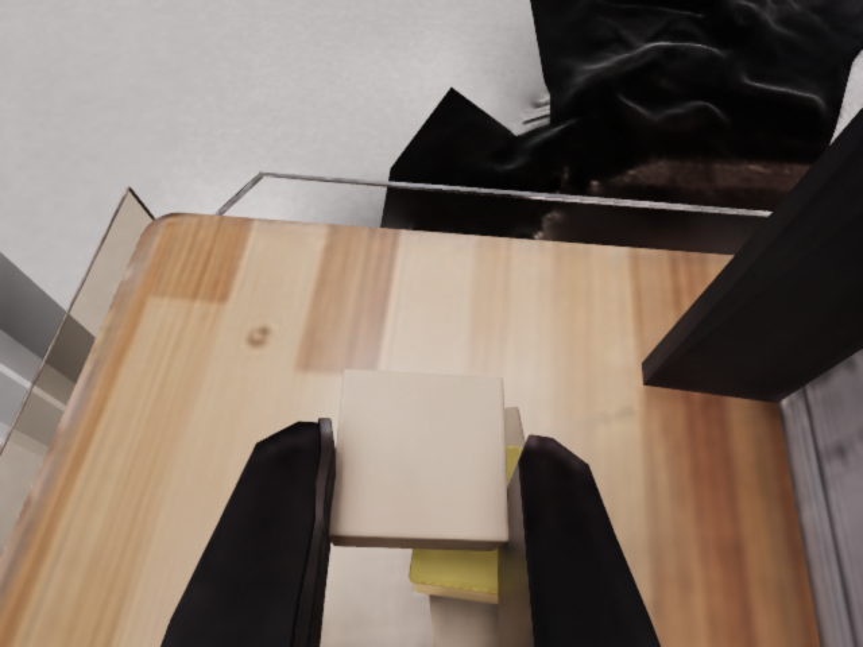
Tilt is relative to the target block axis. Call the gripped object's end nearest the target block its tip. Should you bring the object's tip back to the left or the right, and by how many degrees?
The right, 6°

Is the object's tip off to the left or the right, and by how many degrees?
The left, 6°

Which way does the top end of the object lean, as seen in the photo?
Right

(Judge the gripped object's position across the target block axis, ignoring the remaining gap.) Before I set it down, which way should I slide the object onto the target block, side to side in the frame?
Right

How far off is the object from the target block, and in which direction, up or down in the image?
8 mm up

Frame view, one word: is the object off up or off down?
up

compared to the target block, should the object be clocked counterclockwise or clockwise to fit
clockwise

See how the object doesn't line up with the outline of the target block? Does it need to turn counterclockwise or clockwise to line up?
clockwise

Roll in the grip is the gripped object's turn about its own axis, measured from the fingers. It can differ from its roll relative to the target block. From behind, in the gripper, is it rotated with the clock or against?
against
